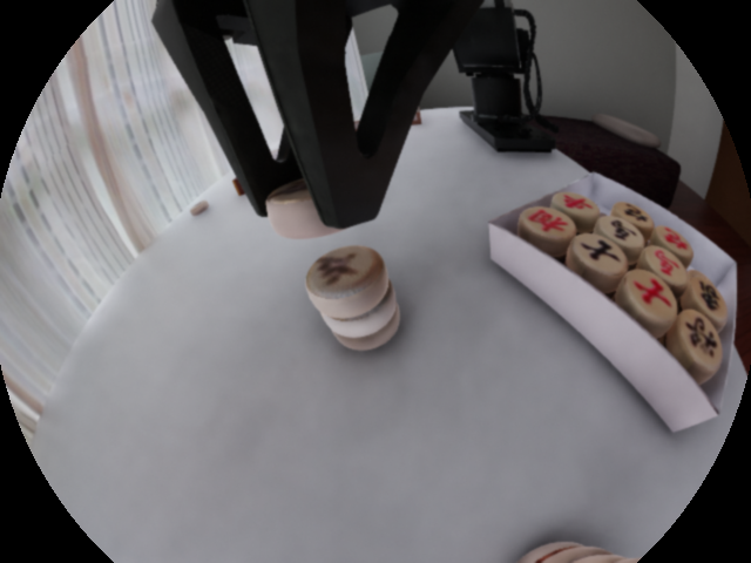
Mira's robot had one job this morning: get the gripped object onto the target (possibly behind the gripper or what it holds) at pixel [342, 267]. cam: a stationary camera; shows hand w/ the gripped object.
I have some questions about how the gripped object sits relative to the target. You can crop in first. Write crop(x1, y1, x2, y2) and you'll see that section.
crop(230, 150, 420, 340)
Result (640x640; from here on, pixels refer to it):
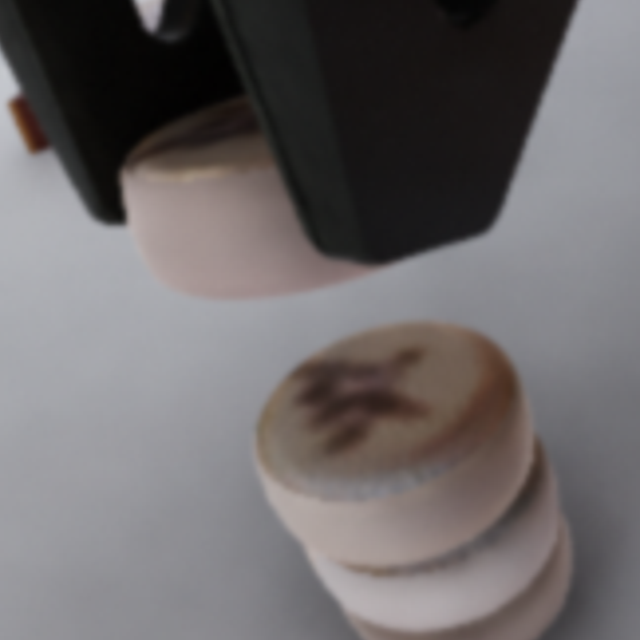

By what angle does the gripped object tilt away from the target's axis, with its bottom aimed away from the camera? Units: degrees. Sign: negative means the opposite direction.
-6

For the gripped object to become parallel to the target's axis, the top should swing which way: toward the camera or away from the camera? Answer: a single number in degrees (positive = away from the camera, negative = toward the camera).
-6

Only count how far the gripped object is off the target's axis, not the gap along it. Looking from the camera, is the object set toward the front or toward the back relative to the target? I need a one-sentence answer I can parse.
It is set toward the front.

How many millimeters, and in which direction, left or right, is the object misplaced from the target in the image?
1 mm, left

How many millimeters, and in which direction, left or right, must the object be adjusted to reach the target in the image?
1 mm, right

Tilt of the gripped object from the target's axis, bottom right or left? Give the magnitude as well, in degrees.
left, 6 degrees

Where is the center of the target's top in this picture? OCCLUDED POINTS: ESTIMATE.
[379, 396]

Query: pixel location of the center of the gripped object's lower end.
[309, 232]

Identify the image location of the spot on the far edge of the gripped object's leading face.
[292, 187]

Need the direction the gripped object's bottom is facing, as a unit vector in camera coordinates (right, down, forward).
[0.12, 0.81, 0.58]

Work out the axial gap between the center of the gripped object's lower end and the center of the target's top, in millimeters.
19 mm

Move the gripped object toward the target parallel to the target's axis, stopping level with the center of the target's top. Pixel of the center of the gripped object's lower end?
[373, 409]
